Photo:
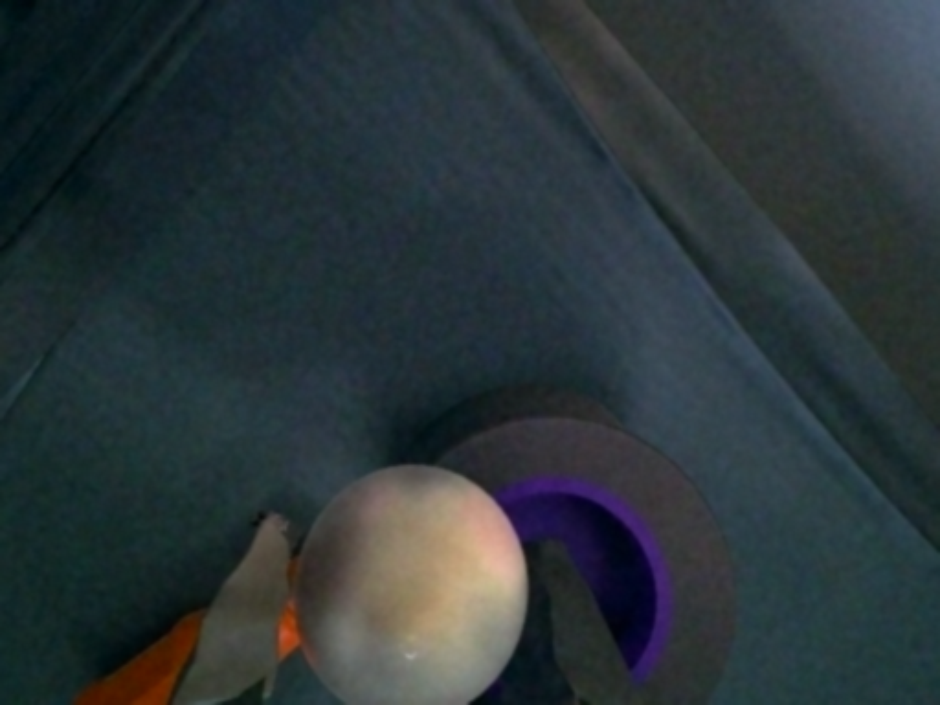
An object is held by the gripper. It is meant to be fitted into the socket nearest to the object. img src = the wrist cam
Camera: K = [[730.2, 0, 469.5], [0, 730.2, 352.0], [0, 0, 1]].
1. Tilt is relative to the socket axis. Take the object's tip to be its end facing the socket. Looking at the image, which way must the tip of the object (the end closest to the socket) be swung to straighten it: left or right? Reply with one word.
right

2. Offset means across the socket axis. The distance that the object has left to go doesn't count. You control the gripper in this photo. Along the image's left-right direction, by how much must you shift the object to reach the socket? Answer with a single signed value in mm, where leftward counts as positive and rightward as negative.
-25.6 mm

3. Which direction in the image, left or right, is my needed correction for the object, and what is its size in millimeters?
Right, 25.6 mm

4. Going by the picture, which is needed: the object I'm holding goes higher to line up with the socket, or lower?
lower

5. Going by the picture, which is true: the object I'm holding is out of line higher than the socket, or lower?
higher

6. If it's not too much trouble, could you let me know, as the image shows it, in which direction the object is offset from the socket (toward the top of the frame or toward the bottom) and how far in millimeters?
Toward the top of the frame, 7.0 mm
